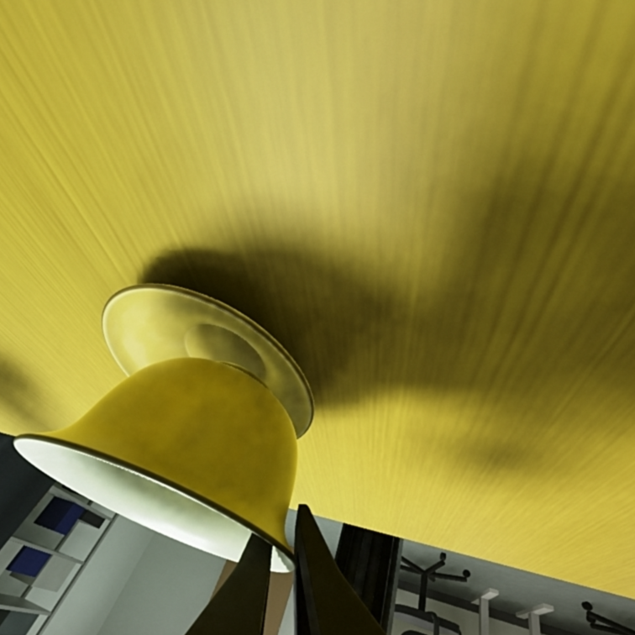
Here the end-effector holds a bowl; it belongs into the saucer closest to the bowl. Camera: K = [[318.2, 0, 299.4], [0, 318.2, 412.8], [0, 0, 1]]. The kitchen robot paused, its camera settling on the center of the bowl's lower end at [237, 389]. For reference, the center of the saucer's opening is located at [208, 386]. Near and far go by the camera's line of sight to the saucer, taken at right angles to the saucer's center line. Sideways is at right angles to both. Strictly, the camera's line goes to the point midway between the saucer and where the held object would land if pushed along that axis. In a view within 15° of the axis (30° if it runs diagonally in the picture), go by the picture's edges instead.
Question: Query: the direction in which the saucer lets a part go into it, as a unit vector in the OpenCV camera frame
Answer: [0.31, -0.78, 0.54]

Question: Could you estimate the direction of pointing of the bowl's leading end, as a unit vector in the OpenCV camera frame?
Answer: [0.31, -0.79, 0.53]

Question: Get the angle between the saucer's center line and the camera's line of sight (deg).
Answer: 60.1

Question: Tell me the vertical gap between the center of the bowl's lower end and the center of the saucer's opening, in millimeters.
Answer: 0.8

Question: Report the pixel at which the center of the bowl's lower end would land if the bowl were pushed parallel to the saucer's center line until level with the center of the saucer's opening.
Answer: [238, 388]

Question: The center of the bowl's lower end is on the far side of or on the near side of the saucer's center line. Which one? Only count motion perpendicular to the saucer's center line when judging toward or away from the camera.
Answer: Near side

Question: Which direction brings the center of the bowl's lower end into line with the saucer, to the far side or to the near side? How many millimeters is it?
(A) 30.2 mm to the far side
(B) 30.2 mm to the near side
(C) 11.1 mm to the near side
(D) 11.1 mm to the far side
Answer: D

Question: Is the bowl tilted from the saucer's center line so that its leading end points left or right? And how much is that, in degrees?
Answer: 0.3° left

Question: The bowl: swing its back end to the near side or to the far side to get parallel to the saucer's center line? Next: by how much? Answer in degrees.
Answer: 0.7° to the near side

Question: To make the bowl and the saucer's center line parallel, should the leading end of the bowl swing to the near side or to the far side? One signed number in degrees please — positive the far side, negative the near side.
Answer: 0.7
